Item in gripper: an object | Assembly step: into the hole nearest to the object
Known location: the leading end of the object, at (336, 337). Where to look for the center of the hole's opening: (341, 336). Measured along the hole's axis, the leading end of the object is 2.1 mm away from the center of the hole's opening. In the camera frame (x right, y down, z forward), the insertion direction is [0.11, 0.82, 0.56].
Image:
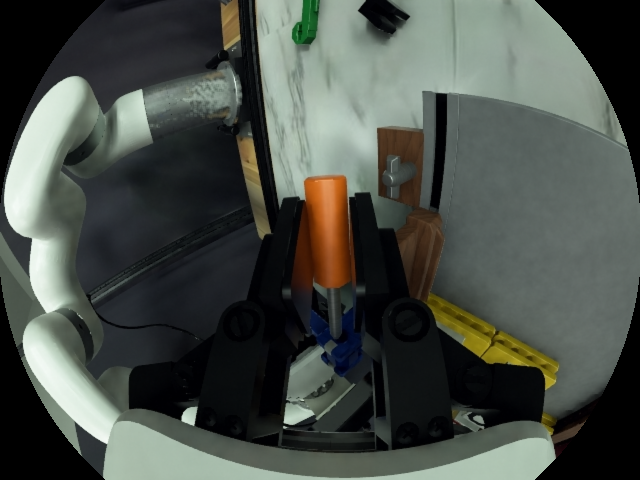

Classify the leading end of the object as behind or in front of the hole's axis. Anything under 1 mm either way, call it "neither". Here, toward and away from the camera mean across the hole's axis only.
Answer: In front

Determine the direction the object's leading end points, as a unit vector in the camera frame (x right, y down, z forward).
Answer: [0.08, 0.93, 0.35]

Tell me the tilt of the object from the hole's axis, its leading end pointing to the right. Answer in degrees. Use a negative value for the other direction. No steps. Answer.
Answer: -1

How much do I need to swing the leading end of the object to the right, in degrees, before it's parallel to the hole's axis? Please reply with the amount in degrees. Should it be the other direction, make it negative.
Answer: 1

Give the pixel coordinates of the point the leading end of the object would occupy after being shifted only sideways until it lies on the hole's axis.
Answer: (341, 334)

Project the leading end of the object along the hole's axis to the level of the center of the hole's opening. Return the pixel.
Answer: (336, 339)

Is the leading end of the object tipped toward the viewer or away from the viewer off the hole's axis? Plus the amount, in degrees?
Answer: Toward, 14 deg

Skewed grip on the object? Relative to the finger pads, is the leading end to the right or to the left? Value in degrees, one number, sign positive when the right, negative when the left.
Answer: 0

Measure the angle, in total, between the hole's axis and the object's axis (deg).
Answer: 14 deg
